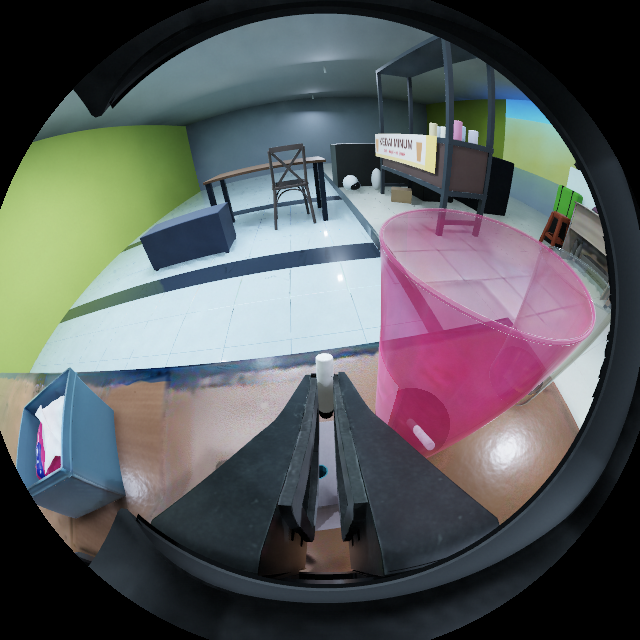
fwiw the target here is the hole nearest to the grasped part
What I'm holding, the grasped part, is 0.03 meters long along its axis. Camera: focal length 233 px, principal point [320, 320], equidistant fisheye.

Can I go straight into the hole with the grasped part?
No. Move the grasped part 4 mm to the left and 6 mm toward the viewer. Then slide it straight in.

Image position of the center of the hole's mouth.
[318, 471]

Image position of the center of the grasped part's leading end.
[326, 417]

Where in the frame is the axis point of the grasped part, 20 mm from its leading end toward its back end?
[324, 379]

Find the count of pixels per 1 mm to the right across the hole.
2.0

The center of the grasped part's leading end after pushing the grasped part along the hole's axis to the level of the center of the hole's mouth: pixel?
[327, 462]

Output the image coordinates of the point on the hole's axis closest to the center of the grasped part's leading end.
[316, 426]
